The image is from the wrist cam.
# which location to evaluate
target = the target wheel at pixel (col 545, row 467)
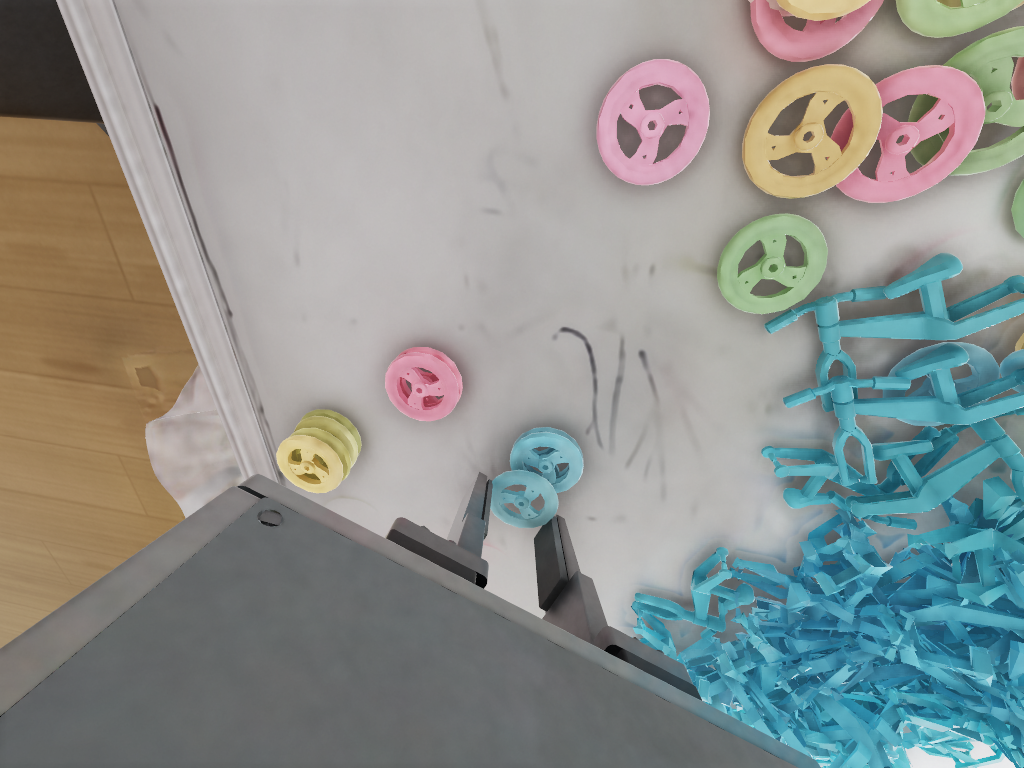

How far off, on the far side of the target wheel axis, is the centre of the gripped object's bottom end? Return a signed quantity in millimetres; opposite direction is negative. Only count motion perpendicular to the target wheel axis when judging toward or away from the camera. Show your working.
Leading end at (523, 495), target wheel at (545, 467)
Gap along the axis ≈ 1.4 mm
Pushed straight on, it lands at (523, 493)
Its miss has a component of 30.2 px to the far side
Scale that way ≈ 1.83 px/mm
Offset = 30.2 / 1.83 = 16.5 mm
Answer: 16.5
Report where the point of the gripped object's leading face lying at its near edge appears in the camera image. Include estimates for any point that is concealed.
(527, 468)
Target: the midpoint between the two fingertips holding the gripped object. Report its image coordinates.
(513, 510)
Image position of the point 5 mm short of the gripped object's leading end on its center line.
(521, 504)
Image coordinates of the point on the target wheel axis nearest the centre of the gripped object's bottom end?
(545, 469)
